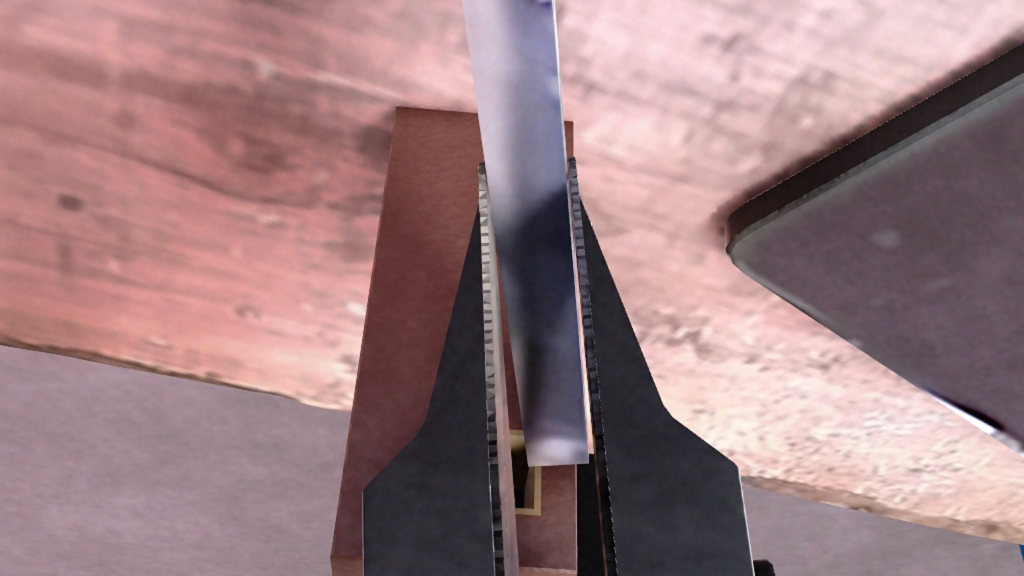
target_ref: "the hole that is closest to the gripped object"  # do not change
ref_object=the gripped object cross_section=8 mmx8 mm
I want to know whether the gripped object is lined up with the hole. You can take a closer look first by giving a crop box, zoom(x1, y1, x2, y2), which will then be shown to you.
zoom(430, 206, 800, 576)
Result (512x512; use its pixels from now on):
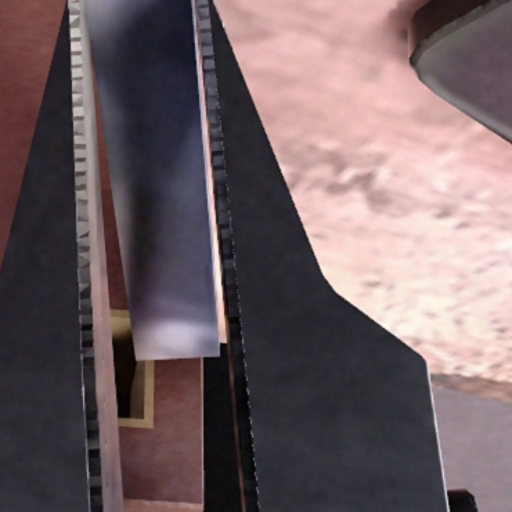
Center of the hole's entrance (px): [89, 364]
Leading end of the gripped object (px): [177, 325]
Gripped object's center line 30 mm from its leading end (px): [151, 94]
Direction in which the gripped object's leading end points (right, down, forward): [0.10, 0.74, 0.67]
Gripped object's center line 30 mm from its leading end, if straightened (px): [223, 141]
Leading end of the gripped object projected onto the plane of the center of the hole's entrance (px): [168, 363]
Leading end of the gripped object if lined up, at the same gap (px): [95, 326]

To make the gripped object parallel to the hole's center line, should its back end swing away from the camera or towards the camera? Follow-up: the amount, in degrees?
Towards, 8.2°

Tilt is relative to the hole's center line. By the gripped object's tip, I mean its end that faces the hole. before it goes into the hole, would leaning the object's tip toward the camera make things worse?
yes

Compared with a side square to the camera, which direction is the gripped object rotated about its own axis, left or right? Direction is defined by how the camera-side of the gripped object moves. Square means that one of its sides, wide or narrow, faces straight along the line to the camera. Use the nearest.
Left

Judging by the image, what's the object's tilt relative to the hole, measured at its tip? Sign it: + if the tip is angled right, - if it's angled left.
12.4°

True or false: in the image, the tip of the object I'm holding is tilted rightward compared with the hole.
True

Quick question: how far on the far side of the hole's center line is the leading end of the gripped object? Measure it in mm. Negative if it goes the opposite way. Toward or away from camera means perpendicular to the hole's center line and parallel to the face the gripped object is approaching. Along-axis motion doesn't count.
1.9

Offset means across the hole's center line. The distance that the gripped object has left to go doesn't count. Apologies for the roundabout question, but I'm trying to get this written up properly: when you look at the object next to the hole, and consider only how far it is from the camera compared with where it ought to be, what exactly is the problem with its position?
It's too far from the camera
